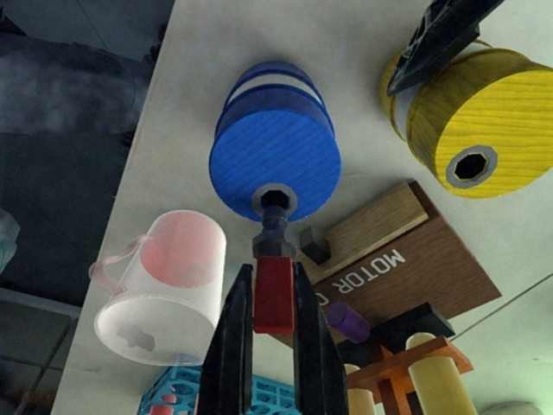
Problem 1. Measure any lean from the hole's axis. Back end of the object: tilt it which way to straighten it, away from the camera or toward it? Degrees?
Toward the camera, 10°
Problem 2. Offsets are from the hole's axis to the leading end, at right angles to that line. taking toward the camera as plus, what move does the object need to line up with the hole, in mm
+3.6 mm
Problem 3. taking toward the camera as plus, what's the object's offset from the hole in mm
-3.6 mm
